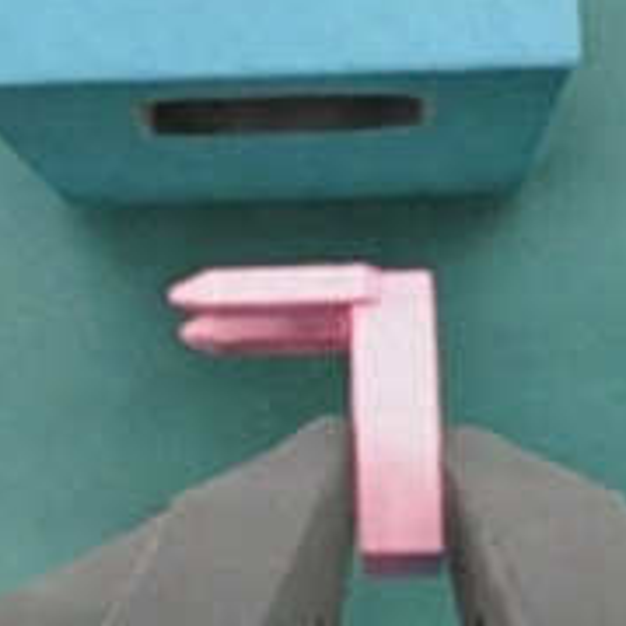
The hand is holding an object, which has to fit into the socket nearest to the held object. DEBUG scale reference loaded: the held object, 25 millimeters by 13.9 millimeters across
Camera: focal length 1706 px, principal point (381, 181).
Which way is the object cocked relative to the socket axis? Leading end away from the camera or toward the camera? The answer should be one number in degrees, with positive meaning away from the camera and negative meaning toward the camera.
16
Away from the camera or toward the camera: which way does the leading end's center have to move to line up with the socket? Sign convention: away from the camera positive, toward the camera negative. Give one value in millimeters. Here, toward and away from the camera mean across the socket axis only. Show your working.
Leading end at (303, 296), socket at (284, 115)
Gap along the axis ≈ 16.8 mm
Pushed straight in, it lands at (299, 131)
Its miss has a component of 15.9 px away from the camera
Scale that way ≈ 2.31 px/mm
Offset = 15.9 / 2.31 = 6.9 mm
Final answer: -6.9
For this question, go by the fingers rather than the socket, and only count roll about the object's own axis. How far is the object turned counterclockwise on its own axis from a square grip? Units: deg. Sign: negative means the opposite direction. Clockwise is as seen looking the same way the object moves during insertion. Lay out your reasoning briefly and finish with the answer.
Across its leading end, its midline runs from (178, 300) to (429, 291)
Square in the fingers, that would run from (178, 300) to (429, 291)
So it's rolled about 0°
Final answer: 0
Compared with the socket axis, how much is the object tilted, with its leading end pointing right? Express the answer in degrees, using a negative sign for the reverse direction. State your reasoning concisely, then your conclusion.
Leading end at (303, 296)
10 mm back along its center line: (305, 391)
If it were straight, that would be at (306, 397)
The difference has a component of 0.9 px left
At about 10.25 px/mm, that's 0.9 / 10.25 = 0.1 mm
Its rear end leans asin(0.1 / 10) = 1° that way, so its leading end points right
Final answer: 1
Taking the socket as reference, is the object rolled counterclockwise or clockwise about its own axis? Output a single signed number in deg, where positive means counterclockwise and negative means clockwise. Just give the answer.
0
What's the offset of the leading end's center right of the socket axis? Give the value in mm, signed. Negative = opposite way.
1.5
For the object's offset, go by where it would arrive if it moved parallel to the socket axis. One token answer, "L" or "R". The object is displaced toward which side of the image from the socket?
R
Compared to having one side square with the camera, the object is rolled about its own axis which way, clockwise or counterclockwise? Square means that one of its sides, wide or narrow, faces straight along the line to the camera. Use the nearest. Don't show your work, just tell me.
counterclockwise
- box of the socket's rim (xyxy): [138, 93, 423, 136]
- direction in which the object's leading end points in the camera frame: [-0.04, -0.89, 0.45]
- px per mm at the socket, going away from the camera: 2.4
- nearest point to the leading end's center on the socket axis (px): (288, 287)
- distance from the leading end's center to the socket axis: 7.1 mm
